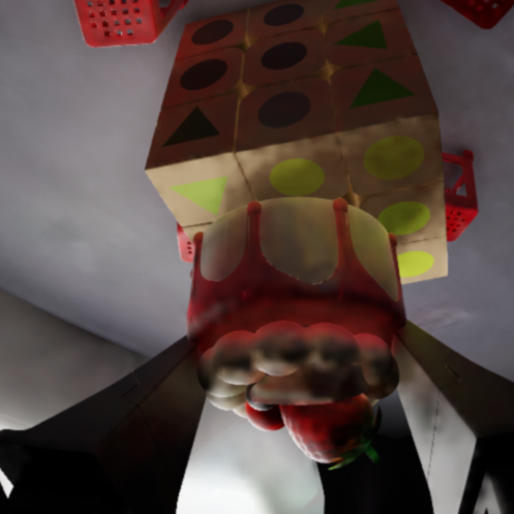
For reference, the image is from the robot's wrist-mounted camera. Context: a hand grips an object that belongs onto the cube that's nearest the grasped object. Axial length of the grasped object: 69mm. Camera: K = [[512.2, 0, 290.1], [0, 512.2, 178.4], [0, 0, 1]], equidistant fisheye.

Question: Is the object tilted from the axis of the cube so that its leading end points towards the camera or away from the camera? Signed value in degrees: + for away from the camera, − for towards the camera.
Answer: 0

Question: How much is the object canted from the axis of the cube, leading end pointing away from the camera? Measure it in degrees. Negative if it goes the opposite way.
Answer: 0

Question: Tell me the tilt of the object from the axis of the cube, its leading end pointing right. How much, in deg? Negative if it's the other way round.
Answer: -1

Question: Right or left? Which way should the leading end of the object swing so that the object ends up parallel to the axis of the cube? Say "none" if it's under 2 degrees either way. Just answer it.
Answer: none

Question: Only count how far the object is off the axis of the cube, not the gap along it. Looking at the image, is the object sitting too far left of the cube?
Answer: Yes

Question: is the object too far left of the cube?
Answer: yes
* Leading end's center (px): (292, 257)
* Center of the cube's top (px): (318, 234)
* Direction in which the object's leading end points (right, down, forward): [-0.03, -0.73, 0.68]
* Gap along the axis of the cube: 9.3 mm
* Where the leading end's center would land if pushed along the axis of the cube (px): (292, 234)
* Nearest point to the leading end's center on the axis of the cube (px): (319, 256)
